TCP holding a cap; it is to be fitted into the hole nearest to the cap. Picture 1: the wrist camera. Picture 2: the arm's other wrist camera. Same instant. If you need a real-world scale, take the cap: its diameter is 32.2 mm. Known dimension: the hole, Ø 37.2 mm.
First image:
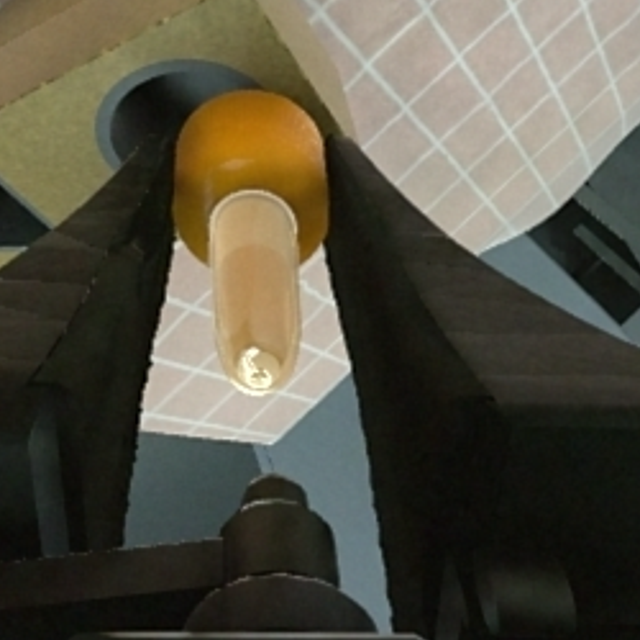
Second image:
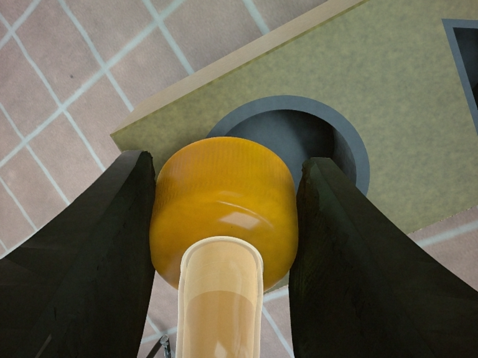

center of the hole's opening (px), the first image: (189, 136)
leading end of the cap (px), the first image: (249, 154)
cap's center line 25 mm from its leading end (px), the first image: (254, 238)
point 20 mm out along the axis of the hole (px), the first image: (182, 209)
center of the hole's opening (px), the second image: (281, 182)
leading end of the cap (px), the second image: (225, 193)
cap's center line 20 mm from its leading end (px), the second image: (221, 255)
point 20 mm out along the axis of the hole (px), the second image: (290, 221)
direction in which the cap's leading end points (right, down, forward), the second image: [0.01, -0.58, 0.82]
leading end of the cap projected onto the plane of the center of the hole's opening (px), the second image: (226, 182)
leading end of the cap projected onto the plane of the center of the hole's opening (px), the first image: (248, 133)
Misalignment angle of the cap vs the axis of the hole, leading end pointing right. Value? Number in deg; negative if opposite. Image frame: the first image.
0.4
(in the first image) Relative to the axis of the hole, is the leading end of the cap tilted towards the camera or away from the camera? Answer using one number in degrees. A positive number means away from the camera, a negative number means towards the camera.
12.2
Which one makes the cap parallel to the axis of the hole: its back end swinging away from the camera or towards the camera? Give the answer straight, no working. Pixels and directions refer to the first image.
away
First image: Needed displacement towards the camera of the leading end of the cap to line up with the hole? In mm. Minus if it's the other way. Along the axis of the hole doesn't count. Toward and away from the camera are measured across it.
-1.2
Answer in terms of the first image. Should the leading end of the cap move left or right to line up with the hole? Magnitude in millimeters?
13.6 mm left
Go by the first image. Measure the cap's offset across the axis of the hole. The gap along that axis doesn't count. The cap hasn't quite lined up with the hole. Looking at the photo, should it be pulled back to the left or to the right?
It should be pulled back to the left.
